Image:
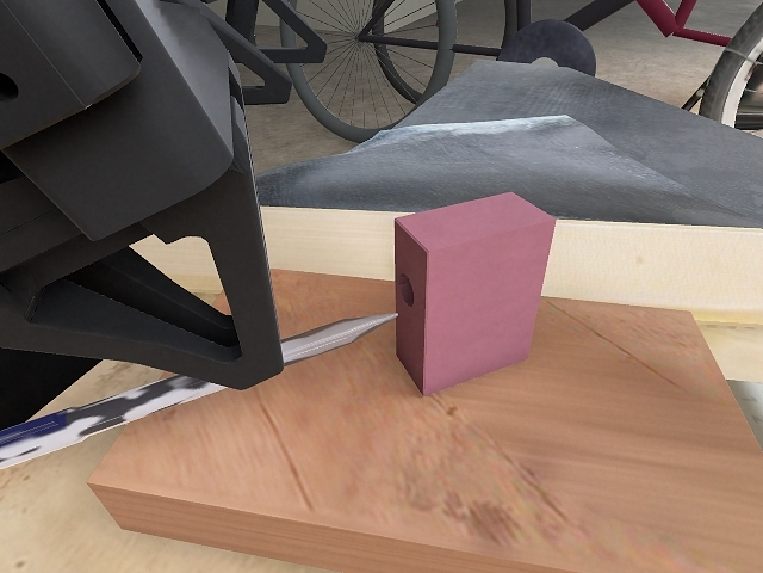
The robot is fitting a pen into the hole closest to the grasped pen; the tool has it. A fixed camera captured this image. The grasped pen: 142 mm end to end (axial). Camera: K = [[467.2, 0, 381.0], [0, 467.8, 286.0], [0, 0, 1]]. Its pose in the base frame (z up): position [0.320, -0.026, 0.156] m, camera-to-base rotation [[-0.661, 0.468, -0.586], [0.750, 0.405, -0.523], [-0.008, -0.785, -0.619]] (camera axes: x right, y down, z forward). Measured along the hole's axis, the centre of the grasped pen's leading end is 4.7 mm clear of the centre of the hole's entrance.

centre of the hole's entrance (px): (406, 290)
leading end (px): (397, 314)
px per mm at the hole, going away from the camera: 1.1
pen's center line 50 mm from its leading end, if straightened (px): (230, 363)
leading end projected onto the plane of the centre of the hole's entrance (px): (411, 310)
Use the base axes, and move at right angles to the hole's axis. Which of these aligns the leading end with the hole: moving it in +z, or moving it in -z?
+z
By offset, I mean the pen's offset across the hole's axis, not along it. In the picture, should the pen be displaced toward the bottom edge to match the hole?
No
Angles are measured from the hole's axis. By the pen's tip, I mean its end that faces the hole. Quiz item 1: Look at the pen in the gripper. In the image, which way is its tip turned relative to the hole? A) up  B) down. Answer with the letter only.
A
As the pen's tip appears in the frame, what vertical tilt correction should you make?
Tip tilted down
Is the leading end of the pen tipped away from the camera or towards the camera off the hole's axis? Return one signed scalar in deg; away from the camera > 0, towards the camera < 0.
-14
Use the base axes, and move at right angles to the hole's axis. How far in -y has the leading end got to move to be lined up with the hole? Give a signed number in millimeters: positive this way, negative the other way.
3.5
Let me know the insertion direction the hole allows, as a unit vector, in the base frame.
[-0.90, 0.43, 0.00]
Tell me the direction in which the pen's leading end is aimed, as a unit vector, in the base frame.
[-0.82, 0.54, 0.20]
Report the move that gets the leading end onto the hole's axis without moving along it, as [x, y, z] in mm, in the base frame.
[-1.7, -3.5, 5.0]
